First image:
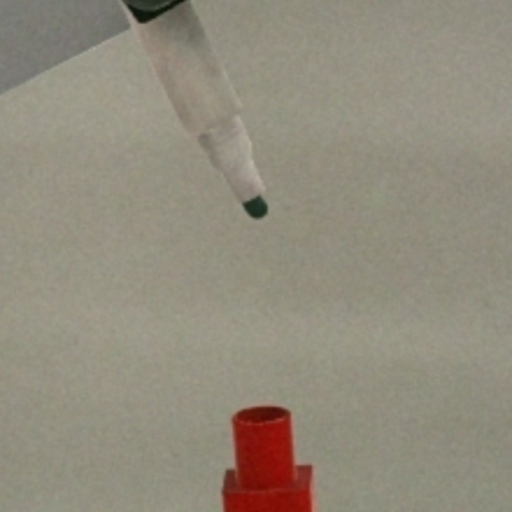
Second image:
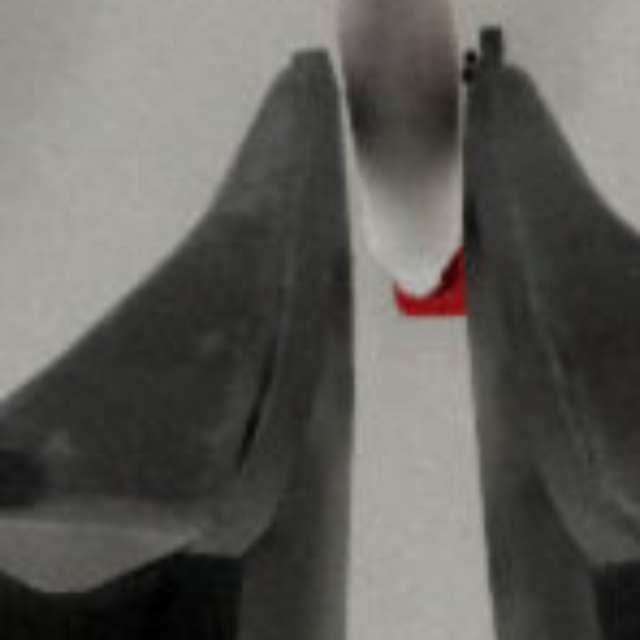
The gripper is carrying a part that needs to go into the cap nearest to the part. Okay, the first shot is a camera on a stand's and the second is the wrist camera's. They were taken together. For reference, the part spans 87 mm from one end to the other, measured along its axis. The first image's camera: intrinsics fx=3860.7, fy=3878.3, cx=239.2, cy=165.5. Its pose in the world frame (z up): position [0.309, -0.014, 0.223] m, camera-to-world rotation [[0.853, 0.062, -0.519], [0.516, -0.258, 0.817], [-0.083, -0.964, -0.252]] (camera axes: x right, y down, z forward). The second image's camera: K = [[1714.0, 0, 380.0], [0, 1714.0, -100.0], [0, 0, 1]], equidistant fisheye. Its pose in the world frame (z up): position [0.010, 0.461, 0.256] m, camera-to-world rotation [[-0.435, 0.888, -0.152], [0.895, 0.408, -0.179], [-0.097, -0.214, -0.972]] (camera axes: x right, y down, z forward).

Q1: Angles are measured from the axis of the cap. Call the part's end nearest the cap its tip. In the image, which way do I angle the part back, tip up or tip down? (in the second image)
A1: Tip up
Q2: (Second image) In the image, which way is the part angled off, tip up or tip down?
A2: Tip down
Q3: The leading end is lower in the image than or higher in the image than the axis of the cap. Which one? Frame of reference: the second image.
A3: Lower
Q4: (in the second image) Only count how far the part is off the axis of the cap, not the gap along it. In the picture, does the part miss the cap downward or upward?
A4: It misses downward in the picture.
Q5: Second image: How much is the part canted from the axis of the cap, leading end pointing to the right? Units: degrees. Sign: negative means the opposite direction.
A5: -2
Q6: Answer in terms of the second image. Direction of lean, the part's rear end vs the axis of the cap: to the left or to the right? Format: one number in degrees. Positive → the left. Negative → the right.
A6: -2
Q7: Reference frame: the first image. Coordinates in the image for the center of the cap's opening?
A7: (261, 414)
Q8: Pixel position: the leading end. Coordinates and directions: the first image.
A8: (261, 218)
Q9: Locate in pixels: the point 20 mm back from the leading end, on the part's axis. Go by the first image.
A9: (201, 96)
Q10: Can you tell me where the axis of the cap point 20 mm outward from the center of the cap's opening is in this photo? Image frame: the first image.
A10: (250, 285)
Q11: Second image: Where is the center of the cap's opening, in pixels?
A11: (430, 265)
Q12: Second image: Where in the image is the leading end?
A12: (419, 288)
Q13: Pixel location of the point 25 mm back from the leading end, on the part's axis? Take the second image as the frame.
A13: (410, 192)
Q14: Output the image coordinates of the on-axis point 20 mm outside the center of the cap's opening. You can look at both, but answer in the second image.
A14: (418, 265)
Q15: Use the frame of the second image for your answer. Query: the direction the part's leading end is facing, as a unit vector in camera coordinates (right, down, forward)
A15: [0.05, 0.56, 0.83]
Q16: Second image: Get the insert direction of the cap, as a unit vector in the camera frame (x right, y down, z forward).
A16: [0.10, 0.21, 0.97]
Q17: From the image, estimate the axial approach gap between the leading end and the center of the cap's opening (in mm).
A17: 30.0
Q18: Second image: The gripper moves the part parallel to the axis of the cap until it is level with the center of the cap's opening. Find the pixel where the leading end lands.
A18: (437, 285)
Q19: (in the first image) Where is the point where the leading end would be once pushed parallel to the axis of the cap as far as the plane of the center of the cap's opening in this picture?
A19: (278, 412)
